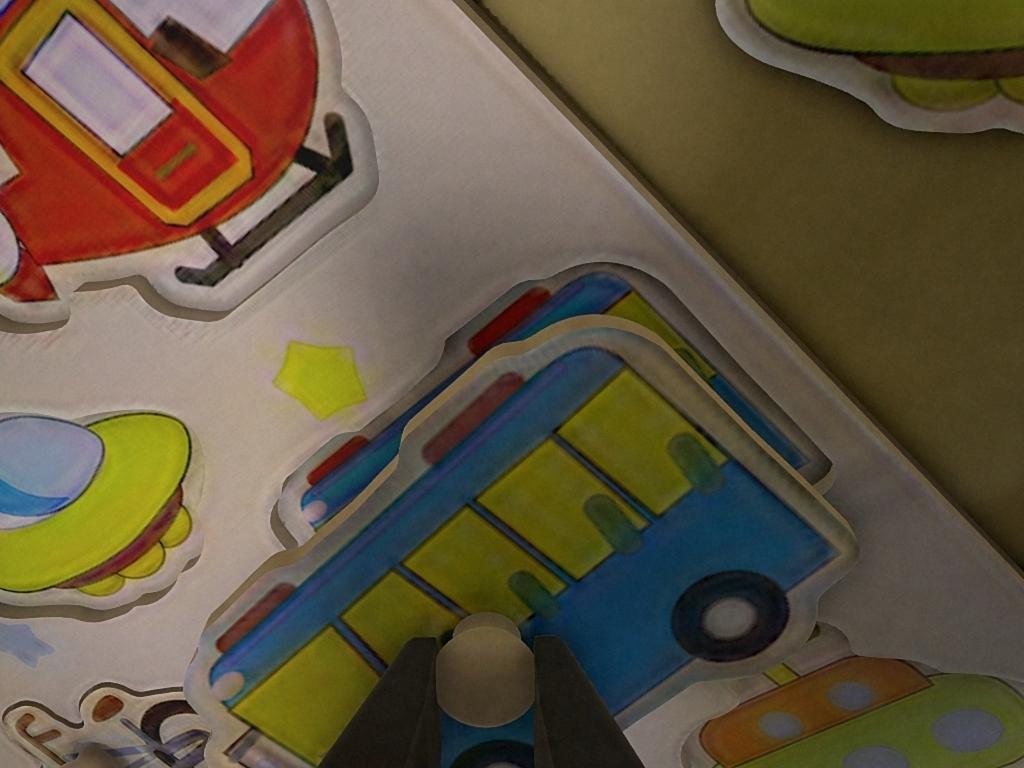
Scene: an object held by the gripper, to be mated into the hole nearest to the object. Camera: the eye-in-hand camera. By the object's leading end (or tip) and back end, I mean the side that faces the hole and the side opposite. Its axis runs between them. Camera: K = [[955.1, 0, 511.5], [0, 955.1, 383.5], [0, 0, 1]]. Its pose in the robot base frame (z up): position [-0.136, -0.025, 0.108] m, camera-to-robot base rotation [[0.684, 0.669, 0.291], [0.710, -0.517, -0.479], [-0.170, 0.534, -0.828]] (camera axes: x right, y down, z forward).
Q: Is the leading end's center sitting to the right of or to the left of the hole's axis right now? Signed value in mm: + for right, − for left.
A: 0.7

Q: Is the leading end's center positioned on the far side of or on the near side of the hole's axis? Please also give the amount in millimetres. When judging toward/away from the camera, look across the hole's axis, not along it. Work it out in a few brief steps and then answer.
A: Leading end at (491, 628), hole at (513, 518)
Gap along the axis ≈ 23.5 mm
Pushed straight in, it lands at (522, 503)
Its miss has a component of 17.0 px to the near side
Scale that way ≈ 5.35 px/mm
Offset = 17.0 / 5.35 = 3.2 mm
So: 3.2 mm to the near side

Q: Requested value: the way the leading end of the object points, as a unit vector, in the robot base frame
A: [-0.04, -0.21, -0.98]

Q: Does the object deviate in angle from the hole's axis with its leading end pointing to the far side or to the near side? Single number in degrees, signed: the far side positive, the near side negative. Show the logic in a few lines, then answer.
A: If it were straight, the object would be seen about 48° from end-on
It's seen about 40° from end-on
Its back end leans 48 - 40 = 8° to the near side, so its leading end points to the far side
So: 8

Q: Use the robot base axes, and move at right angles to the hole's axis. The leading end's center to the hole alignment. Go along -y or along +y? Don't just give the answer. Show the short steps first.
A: Move right ≈ -0.7 mm, along [0.82, 0.58, 0.00]
Move to the far side ≈ 3.2 mm, along [0.58, -0.82, 0.00]
y: -0.7 × 0.58 + 3.2 × -0.82 = -3.0 mm
So: -y

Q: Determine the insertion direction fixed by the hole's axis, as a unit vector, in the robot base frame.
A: [0.00, 0.00, -1.00]

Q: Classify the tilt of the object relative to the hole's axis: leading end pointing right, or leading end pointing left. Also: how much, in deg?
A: 8 deg left

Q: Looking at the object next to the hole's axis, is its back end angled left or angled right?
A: right

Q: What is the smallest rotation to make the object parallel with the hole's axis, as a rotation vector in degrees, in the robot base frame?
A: [12, -2, 0]
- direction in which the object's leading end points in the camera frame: [0.00, -0.44, 0.90]
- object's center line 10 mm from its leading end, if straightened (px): (474, 694)
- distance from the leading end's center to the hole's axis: 3.2 mm
